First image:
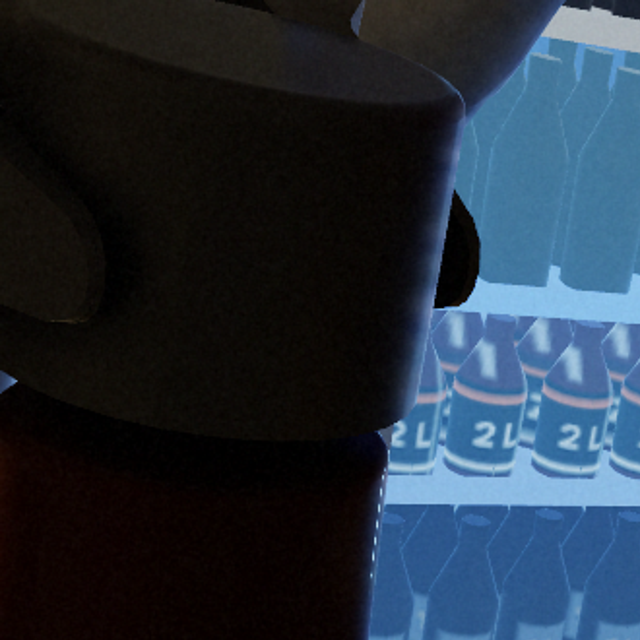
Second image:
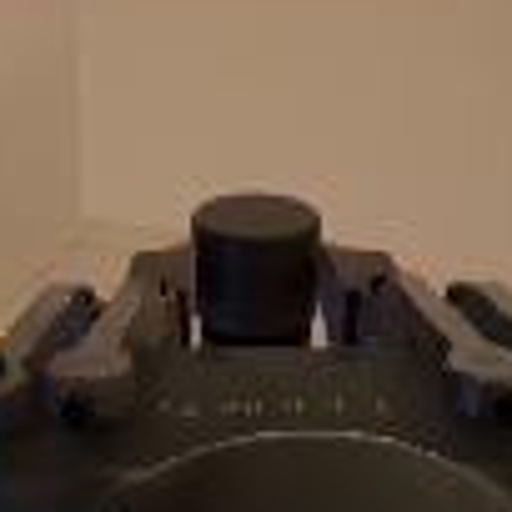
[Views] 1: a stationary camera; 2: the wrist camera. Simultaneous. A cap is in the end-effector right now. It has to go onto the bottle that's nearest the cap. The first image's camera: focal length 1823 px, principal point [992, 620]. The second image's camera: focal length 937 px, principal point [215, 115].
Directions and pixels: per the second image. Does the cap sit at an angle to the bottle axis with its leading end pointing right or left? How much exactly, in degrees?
right, 1 degree
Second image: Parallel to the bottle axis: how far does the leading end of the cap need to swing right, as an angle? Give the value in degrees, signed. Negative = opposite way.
-1
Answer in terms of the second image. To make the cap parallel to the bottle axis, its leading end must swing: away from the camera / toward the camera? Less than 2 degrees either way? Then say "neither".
neither
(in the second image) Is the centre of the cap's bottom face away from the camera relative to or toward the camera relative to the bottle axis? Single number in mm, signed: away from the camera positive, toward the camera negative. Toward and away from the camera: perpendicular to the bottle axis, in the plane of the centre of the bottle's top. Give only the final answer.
-1
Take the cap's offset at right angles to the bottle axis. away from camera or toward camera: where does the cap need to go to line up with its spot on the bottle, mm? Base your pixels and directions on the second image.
away from camera, 1 mm
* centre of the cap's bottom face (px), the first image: [205, 359]
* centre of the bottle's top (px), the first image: [199, 422]
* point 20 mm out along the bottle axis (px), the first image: [224, 164]
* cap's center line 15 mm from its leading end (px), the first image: [229, 166]
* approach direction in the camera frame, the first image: [-0.25, 0.89, 0.38]
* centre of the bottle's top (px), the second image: [255, 322]
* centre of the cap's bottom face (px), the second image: [254, 305]
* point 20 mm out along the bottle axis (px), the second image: [258, 247]
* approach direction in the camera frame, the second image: [-0.02, 0.96, 0.28]
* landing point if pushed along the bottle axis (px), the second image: [254, 323]
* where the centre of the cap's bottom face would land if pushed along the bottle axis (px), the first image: [199, 418]
